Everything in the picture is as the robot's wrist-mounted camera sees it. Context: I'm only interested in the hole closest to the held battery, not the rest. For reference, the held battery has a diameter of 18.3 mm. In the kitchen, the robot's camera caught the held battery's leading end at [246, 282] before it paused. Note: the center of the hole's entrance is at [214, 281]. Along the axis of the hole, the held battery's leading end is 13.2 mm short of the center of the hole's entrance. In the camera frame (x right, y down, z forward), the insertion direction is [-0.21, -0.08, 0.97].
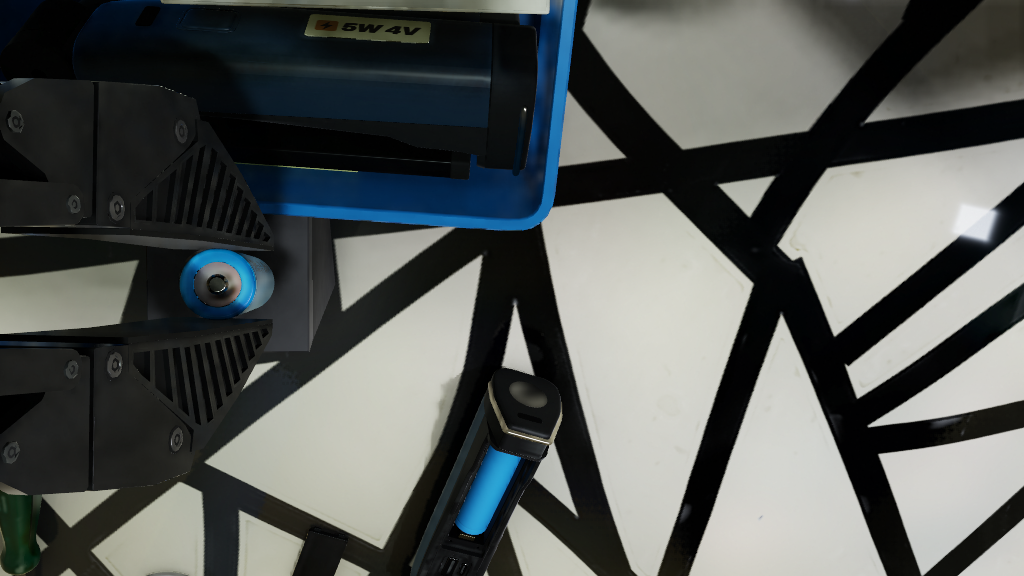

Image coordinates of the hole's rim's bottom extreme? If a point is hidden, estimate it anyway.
[215, 315]
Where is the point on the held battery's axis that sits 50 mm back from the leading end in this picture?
[226, 283]
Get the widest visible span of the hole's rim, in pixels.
72 px
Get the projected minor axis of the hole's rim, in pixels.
67 px
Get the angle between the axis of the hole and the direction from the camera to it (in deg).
10 degrees
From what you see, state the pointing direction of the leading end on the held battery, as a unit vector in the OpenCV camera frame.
[-0.23, -0.01, 0.97]
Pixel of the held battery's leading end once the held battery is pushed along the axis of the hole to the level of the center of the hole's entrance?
[250, 280]
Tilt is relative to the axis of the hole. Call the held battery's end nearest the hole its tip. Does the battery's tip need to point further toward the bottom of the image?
No
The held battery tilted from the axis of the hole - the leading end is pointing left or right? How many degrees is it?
left, 1 degree
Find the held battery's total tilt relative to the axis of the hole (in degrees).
4 degrees
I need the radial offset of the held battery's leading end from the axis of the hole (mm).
12.0 mm
